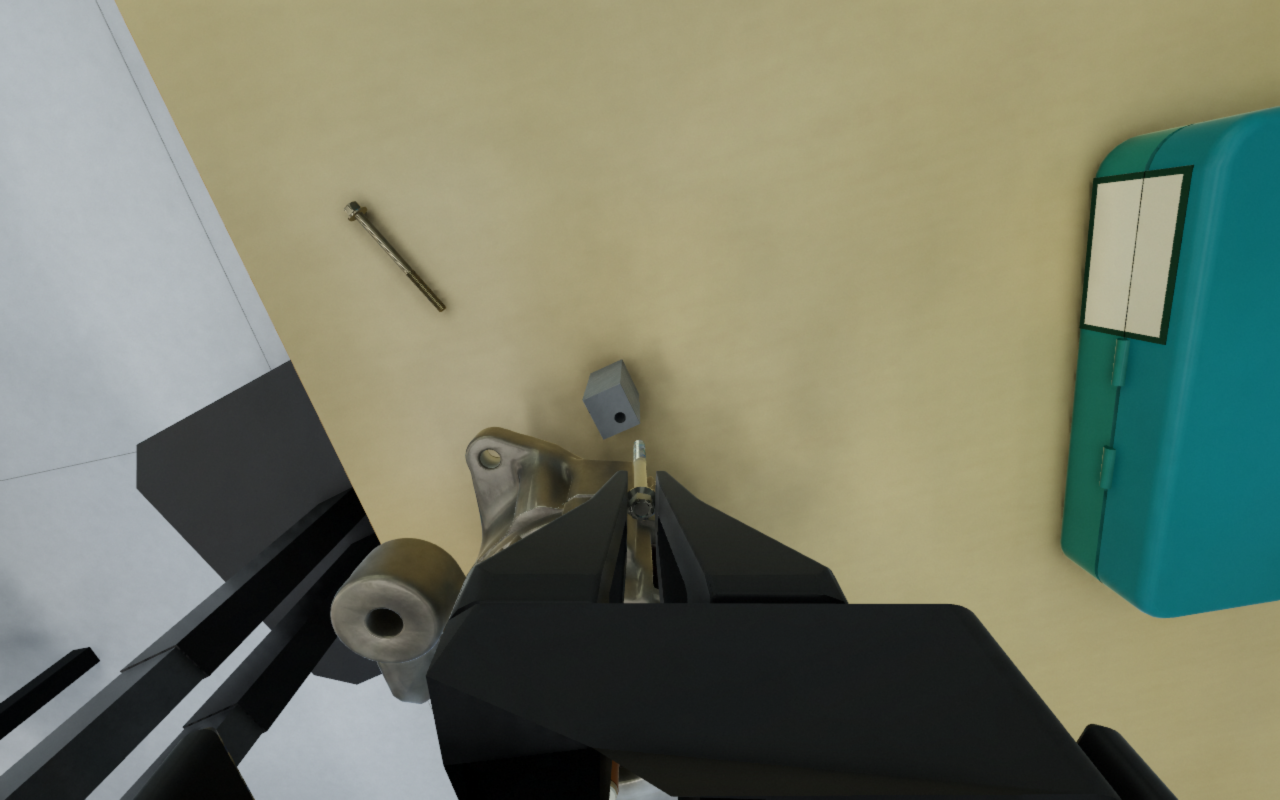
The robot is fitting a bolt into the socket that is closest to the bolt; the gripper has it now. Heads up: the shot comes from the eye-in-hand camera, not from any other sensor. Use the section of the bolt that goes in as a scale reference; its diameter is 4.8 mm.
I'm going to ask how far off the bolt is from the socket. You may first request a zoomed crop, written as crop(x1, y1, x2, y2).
crop(590, 390, 690, 490)
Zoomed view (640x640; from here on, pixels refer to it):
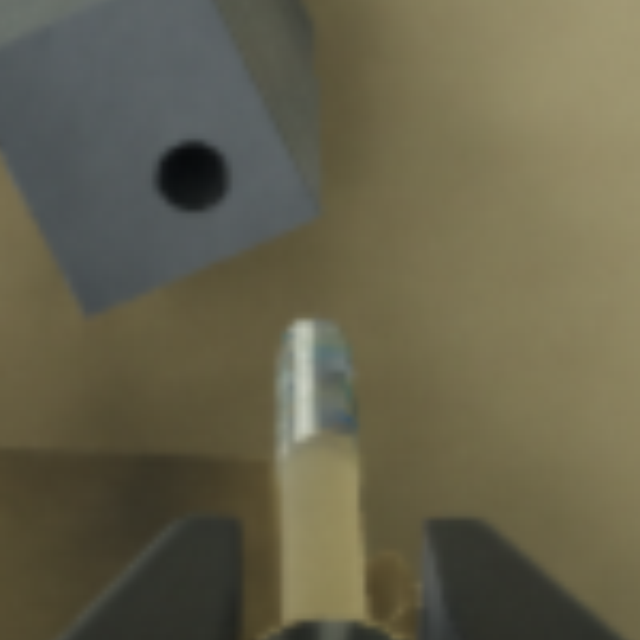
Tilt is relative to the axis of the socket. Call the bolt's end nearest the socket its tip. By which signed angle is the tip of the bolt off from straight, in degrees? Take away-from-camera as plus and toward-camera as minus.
+7°
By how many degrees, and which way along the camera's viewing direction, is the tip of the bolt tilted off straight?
7° away from the camera
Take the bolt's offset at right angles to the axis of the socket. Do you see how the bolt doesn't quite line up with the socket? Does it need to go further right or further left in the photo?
It needs to go further left.
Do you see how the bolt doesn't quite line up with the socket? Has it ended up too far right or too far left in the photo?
It's ended up too far right.
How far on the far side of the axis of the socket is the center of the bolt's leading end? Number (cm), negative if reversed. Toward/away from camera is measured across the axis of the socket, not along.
0.2
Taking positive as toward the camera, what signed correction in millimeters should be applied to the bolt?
+2 mm
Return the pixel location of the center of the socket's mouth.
x=193, y=177
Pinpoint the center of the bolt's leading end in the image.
x=315, y=350
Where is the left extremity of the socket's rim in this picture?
x=155, y=176
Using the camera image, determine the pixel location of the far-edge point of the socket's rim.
x=192, y=212
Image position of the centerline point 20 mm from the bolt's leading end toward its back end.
x=318, y=450
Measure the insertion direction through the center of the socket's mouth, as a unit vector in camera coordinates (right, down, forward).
[-0.02, -0.32, 0.95]
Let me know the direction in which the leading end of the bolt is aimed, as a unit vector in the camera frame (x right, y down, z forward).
[-0.01, -0.21, 0.98]
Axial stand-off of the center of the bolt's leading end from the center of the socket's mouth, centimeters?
2.7 cm
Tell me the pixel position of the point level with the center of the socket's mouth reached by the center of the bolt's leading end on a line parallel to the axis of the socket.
x=309, y=202
